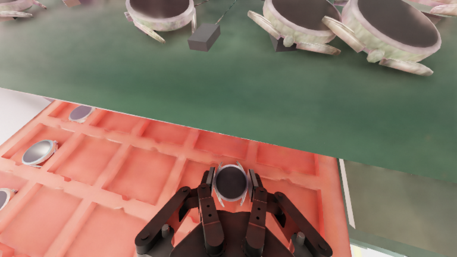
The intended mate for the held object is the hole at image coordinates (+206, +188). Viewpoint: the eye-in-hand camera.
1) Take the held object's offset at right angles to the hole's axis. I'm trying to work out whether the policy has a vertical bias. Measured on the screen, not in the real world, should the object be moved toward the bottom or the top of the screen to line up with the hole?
Bottom

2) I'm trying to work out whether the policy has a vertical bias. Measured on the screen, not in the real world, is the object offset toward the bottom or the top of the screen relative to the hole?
Top

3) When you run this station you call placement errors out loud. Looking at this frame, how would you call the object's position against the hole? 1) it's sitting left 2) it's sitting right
2

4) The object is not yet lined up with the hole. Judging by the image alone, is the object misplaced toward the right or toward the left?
Toward the right
